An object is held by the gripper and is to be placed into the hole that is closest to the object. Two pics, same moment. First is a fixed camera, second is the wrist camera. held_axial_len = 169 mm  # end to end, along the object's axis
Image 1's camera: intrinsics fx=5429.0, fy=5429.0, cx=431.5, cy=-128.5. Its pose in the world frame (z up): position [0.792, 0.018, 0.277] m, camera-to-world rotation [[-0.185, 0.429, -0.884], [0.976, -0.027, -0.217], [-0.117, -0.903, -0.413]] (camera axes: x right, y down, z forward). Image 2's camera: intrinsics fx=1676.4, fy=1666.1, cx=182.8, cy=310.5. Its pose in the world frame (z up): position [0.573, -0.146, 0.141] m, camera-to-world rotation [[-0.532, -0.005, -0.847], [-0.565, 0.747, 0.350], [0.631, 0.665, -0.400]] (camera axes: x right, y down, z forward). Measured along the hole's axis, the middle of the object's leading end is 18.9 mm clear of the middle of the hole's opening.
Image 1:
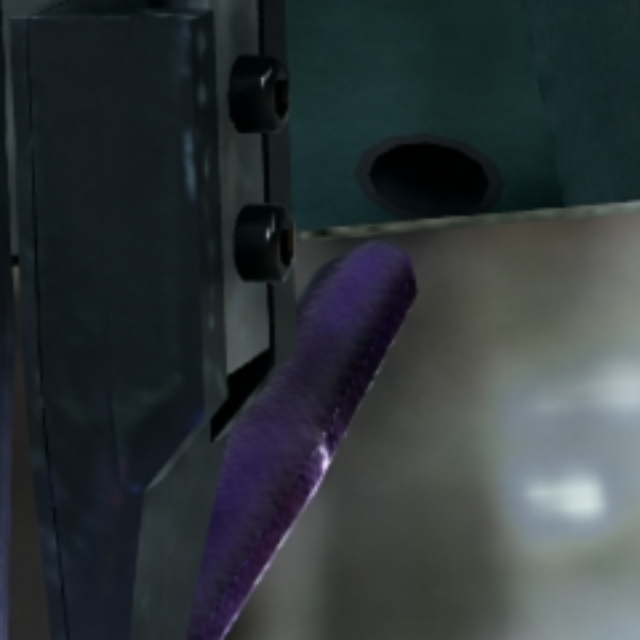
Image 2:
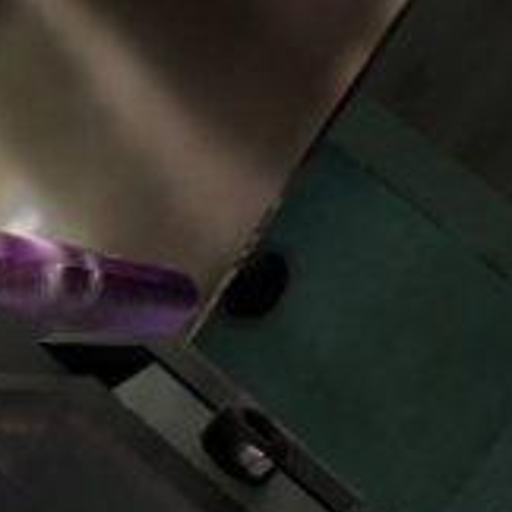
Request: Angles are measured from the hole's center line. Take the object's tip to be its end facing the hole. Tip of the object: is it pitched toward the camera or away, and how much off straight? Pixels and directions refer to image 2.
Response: Away, 5°
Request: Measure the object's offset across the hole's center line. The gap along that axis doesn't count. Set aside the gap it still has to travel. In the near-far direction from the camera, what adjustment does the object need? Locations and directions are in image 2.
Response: Move it farther from the camera.
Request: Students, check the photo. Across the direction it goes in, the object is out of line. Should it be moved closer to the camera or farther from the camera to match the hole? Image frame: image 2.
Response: Farther
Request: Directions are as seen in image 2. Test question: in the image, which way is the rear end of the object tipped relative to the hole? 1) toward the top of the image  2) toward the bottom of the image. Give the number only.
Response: 1
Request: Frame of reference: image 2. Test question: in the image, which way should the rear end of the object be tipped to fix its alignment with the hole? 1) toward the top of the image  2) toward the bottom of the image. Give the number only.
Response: 2
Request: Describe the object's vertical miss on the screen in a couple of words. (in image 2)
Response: Too far down
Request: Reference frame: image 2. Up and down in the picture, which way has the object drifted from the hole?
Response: Down
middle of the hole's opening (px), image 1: (429, 179)
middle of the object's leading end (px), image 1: (386, 253)
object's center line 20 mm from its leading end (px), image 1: (314, 371)
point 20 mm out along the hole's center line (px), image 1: (383, 296)
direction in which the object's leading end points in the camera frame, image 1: [0.27, -0.40, 0.87]
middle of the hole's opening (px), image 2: (255, 286)
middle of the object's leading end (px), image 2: (188, 306)
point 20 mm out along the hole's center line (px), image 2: (165, 283)
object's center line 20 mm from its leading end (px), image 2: (96, 296)
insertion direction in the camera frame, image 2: [0.53, 0.01, 0.85]
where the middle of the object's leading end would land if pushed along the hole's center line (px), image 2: (271, 307)
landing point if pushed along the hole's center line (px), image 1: (429, 143)
